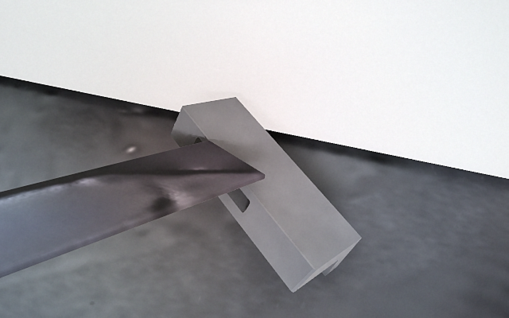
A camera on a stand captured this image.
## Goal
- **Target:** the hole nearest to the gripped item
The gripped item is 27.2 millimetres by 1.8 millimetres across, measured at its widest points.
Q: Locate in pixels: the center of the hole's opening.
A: (219, 173)

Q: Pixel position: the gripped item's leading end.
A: (235, 158)

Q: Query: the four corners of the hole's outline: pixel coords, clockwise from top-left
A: (197, 135), (251, 202), (243, 213), (191, 148)

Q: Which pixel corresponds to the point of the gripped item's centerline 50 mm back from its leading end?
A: (87, 203)

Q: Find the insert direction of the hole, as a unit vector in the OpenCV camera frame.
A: [0.68, -0.22, 0.70]

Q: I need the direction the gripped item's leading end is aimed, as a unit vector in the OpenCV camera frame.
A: [0.69, -0.22, 0.69]

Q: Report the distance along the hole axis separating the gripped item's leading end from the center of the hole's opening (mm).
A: 1.7 mm

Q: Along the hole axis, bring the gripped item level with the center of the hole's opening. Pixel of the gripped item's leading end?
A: (239, 157)

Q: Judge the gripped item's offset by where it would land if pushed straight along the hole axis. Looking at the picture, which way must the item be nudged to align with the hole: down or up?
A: Down

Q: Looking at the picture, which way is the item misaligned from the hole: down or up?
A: Up

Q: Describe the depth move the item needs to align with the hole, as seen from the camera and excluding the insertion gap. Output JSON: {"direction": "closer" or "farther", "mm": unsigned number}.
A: {"direction": "farther", "mm": 12.2}

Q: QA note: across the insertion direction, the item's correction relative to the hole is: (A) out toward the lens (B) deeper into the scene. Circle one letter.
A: B

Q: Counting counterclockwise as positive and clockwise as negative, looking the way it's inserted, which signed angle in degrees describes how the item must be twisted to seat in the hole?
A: -22°

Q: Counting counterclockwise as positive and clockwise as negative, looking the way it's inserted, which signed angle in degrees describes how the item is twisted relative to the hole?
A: 22°

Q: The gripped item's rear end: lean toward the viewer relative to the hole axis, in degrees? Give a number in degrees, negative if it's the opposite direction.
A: -1

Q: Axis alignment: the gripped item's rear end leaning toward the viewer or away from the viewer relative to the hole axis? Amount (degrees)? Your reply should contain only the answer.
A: away, 1 degree

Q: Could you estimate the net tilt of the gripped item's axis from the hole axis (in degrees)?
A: 1 degree
